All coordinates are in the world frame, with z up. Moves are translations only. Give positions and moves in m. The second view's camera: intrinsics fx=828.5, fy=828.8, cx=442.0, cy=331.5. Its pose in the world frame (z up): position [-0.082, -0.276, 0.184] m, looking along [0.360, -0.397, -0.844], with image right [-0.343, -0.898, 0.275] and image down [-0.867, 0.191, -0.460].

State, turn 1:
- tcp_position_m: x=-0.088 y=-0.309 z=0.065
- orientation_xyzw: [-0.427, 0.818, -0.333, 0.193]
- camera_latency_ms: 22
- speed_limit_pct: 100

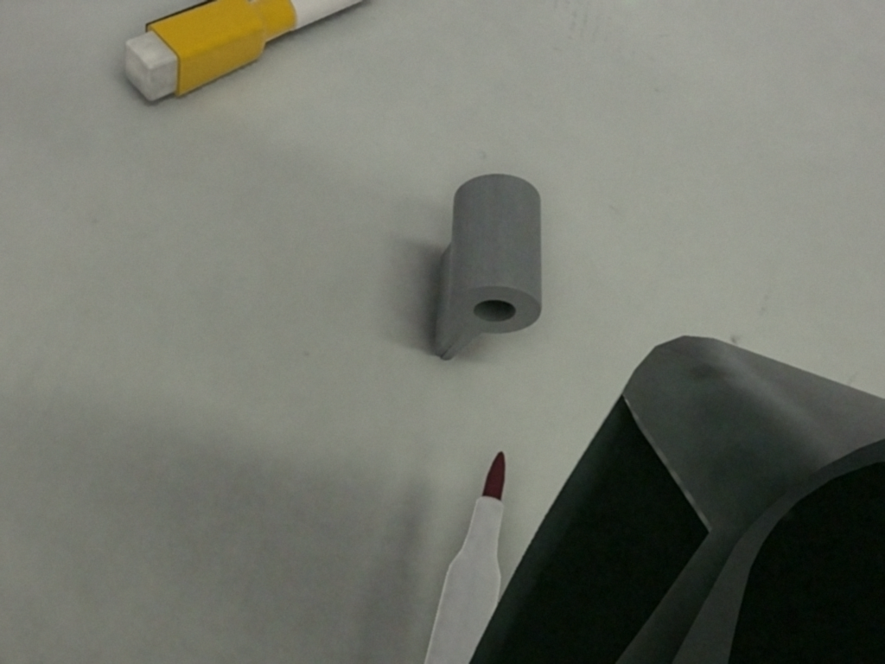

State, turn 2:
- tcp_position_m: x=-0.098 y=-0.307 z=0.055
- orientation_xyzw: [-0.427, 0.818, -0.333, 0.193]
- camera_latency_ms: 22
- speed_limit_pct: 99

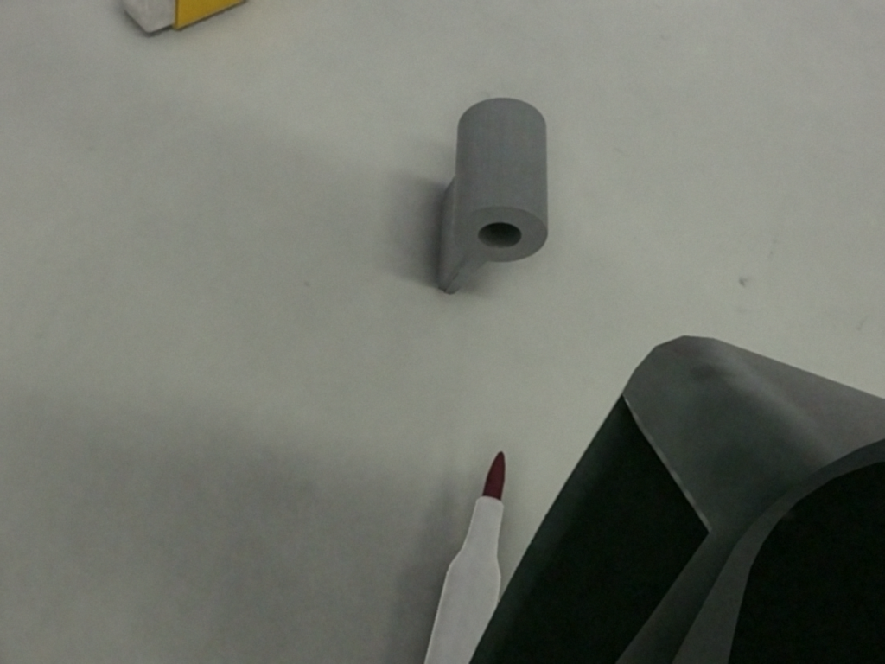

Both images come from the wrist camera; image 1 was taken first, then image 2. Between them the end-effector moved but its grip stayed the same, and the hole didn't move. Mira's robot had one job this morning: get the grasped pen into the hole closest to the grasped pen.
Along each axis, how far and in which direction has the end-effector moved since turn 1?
x=-0.010 y=0.002 z=-0.010
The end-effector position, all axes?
x=-0.098 y=-0.307 z=0.055
